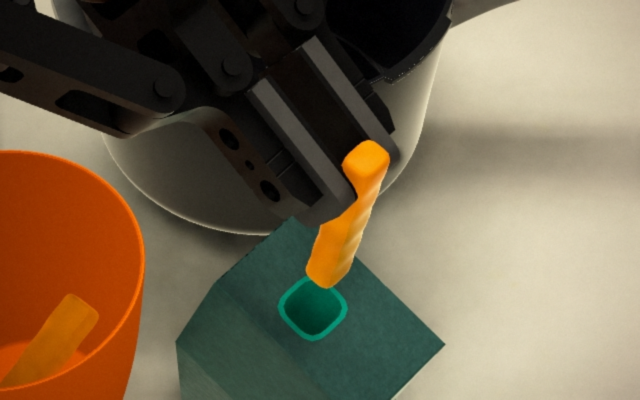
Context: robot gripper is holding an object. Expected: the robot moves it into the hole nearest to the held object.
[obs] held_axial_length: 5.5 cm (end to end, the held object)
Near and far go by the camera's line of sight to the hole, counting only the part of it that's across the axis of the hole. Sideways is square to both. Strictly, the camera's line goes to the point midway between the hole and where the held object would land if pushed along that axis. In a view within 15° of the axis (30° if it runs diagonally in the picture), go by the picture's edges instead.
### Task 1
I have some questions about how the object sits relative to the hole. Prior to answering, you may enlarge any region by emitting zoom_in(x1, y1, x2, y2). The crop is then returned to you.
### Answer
zoom_in(220, 180, 430, 390)
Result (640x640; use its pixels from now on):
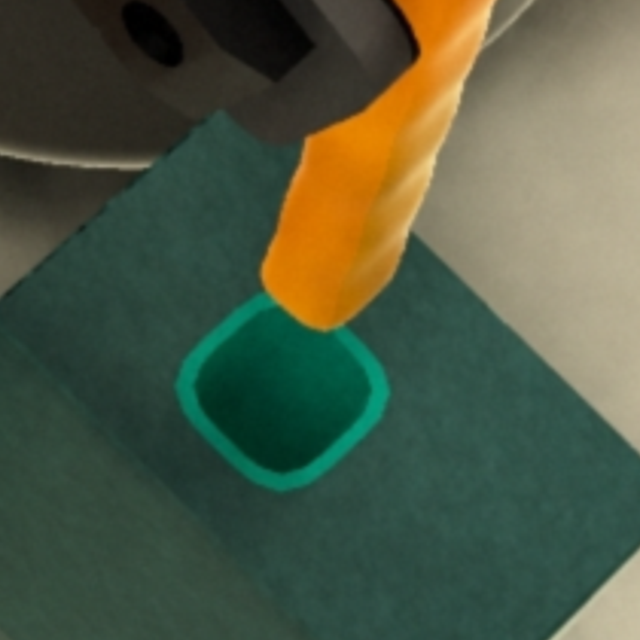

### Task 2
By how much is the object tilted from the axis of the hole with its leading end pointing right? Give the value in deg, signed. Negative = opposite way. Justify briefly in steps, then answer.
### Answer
Leading end at (325, 278)
30 mm back along its center line: (390, 96)
If it were straight, that would be at (446, 117)
The difference has a component of 57.5 px left
At about 12.19 px/mm, that's 57.5 / 12.19 = 4.7 mm
Its back end leans asin(4.7 / 30) = 9° that way, so its leading end points right
Final answer: 9

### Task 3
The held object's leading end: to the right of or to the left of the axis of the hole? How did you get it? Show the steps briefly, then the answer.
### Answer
Leading end at (325, 278), hole at (283, 388)
Gap along the axis ≈ 19.8 mm
Pushed straight in, it lands at (251, 376)
Its miss has a component of 32.7 px left
Scale that way ≈ 11.28 px/mm
Offset = 32.7 / 11.28 = 2.9 mm
Final answer: Left

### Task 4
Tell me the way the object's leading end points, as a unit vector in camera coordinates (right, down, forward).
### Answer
[-0.18, 0.53, 0.83]

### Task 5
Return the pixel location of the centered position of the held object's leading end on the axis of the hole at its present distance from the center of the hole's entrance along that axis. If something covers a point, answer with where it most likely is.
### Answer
(358, 290)
